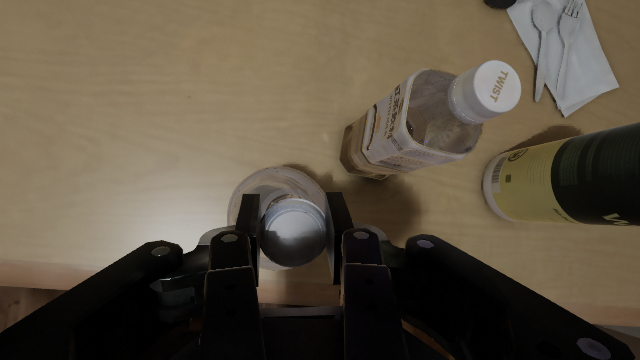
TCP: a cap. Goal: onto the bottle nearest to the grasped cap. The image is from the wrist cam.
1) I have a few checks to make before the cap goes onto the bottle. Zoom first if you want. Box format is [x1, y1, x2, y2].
[230, 190, 340, 300]
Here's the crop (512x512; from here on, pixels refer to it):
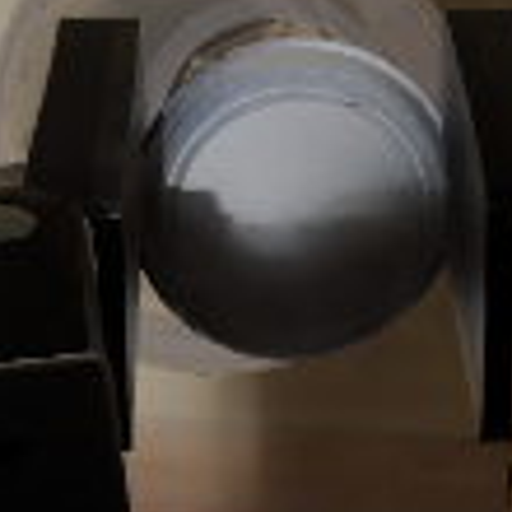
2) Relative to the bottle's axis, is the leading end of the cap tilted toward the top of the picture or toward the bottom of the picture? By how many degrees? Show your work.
Leading end at (296, 192)
10 mm back along its center line: (300, 209)
If it were straight, that would be at (313, 197)
The difference has a component of 11.0 px toward the bottom of the picture
At about 11.87 px/mm, that's 11.0 / 11.87 = 0.9 mm
Its rear end leans asin(0.9 / 10) = 5° that way, so its leading end points toward the top of the picture
Final answer: Up, 5°
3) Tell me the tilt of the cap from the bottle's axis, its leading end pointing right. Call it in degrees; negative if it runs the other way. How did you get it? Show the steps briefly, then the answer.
Leading end at (296, 192)
10 mm back along its center line: (300, 209)
If it were straight, that would be at (313, 197)
The difference has a component of 12.2 px left
At about 11.67 px/mm, that's 12.2 / 11.67 = 1.0 mm
Its rear end leans asin(1.0 / 10) = 6° that way, so its leading end points right
Final answer: 6
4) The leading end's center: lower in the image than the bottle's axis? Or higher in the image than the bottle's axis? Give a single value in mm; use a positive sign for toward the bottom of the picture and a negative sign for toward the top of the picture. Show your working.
Leading end at (296, 192), bottle at (279, 134)
Gap along the axis ≈ 31.1 mm
Pushed straight on, it lands at (257, 178)
Its miss has a component of 43.9 px toward the bottom of the picture
Scale that way ≈ 9.27 px/mm
Offset = 43.9 / 9.27 = 4.7 mm
Final answer: 4.7
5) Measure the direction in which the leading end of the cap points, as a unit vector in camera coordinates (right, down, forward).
[-0.10, 0.00, 0.99]
